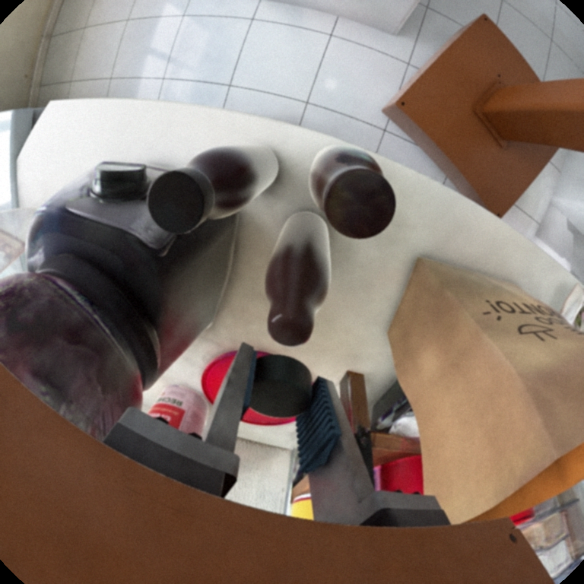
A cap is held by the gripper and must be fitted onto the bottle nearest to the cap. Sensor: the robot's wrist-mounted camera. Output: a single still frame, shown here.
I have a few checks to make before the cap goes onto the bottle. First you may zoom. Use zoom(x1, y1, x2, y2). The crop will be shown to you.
zoom(210, 270, 350, 410)
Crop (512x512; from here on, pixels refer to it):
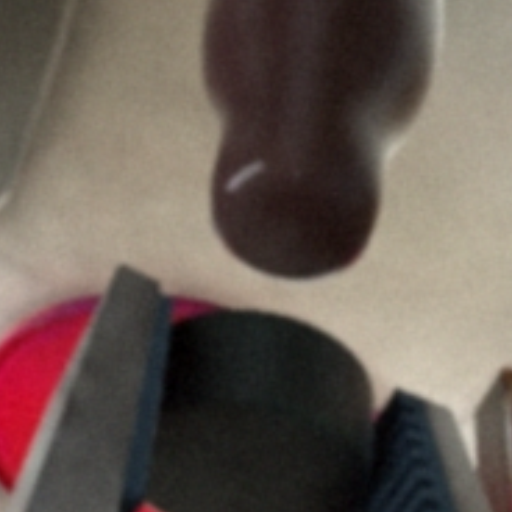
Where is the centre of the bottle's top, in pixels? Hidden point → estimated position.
(289, 232)
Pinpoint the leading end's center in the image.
(255, 388)
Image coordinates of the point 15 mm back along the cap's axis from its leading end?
(239, 480)
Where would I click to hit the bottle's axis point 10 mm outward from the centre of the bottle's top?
(282, 276)
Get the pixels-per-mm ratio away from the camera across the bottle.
5.1
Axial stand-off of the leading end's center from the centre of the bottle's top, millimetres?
28 mm
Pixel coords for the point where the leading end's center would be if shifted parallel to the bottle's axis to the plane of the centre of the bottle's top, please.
(279, 250)
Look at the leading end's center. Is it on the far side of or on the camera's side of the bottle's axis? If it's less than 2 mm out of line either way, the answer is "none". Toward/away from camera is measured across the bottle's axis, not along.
far side
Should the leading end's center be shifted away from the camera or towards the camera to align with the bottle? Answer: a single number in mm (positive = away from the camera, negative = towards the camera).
-4
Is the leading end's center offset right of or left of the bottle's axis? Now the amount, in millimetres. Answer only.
left, 1 mm
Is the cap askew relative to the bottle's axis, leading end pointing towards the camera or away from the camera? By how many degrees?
towards, 2°
